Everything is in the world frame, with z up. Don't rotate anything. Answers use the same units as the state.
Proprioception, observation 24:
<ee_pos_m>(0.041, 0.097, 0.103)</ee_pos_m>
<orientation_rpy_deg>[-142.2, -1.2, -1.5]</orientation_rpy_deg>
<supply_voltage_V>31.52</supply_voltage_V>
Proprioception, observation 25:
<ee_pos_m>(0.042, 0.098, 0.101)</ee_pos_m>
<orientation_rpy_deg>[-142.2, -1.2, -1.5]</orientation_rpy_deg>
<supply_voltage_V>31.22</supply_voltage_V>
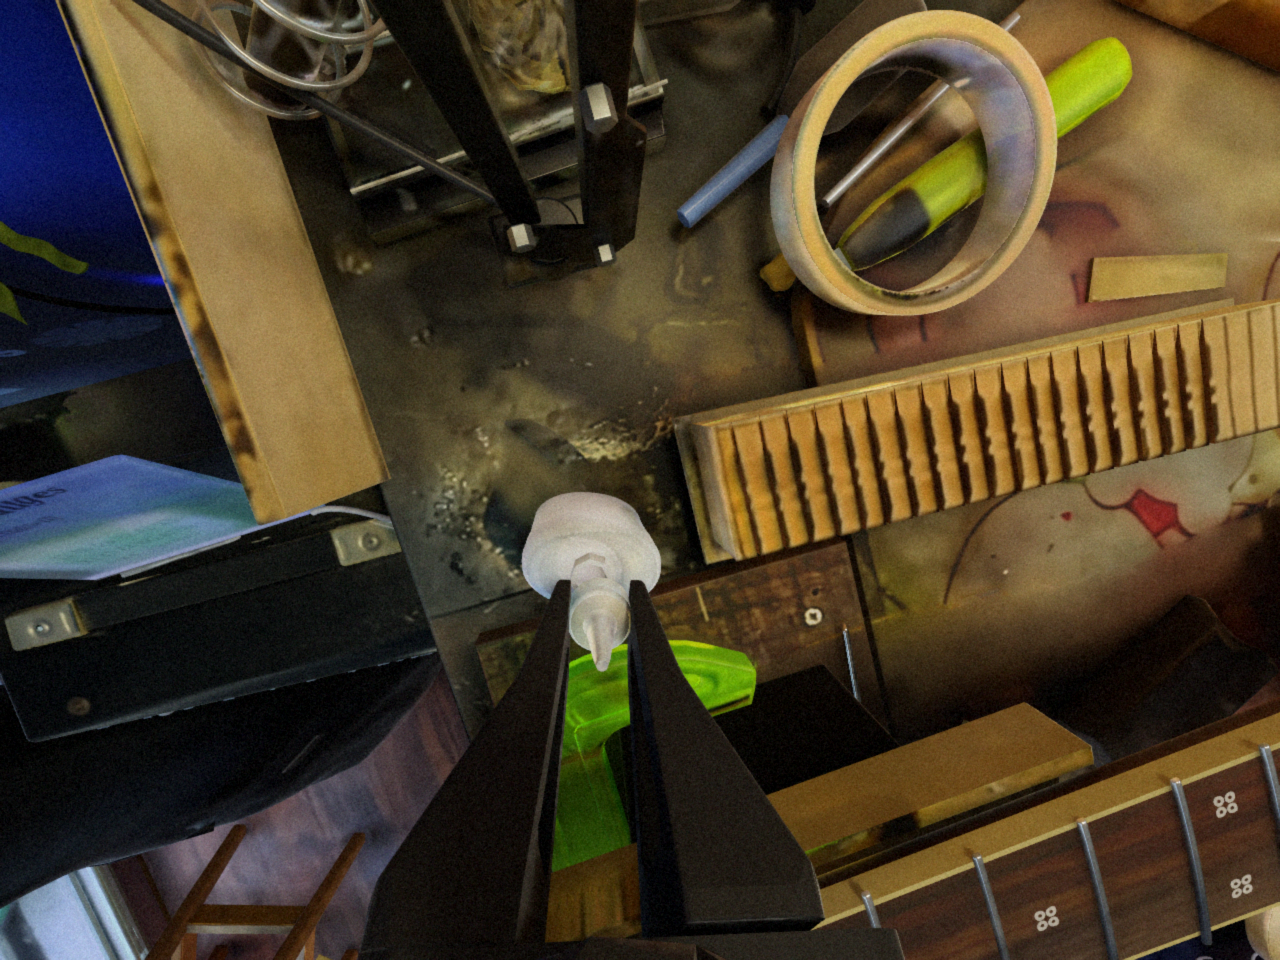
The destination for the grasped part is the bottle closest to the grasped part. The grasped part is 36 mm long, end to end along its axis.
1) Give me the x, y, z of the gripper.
(0.042, 0.098, 0.101)
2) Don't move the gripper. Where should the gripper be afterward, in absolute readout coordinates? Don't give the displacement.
(0.042, 0.098, 0.101)
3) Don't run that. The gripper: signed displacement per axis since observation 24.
(0.001, 0.001, -0.002)
